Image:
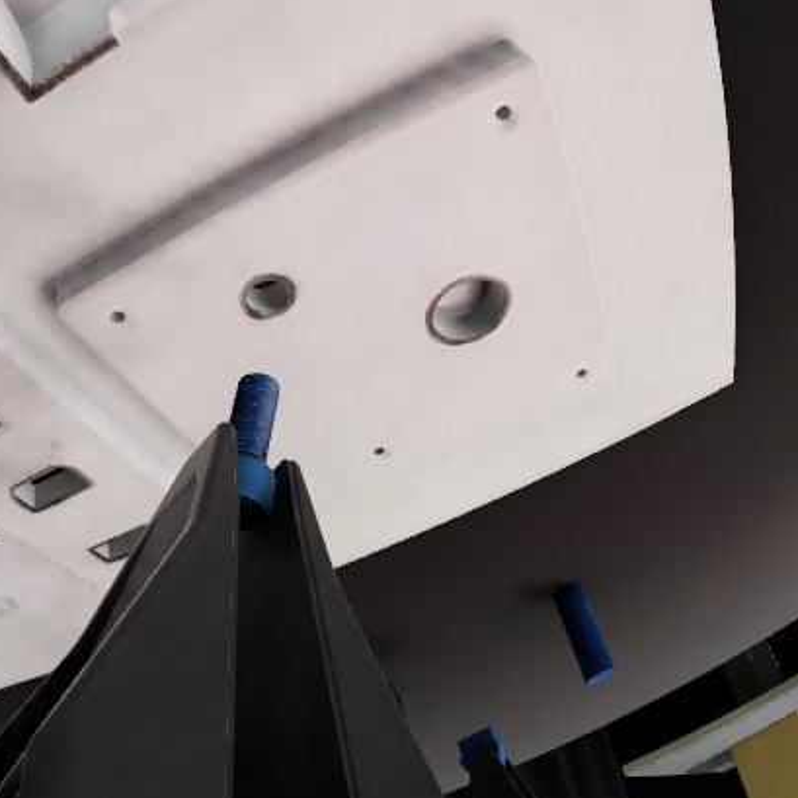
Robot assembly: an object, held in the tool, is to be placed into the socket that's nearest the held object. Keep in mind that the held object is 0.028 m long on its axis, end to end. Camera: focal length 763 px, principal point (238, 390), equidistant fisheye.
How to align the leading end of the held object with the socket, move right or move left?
Right
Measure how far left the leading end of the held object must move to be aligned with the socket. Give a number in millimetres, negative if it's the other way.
-5.8
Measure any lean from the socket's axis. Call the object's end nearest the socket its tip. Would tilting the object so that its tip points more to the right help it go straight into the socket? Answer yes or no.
no
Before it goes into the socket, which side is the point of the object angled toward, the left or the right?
It's angled toward the right.
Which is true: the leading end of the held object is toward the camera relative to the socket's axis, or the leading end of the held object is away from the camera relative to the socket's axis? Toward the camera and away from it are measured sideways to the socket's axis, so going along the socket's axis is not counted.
Toward
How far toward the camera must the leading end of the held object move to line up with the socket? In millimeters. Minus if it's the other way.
-1.5
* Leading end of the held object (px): (259, 386)
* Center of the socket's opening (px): (267, 297)
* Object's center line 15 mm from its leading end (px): (245, 450)
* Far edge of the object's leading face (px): (262, 400)
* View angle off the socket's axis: 40.7°
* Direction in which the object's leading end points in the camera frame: [0.18, -0.75, 0.63]
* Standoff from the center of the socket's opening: 26.4 mm
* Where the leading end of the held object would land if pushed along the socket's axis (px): (239, 298)
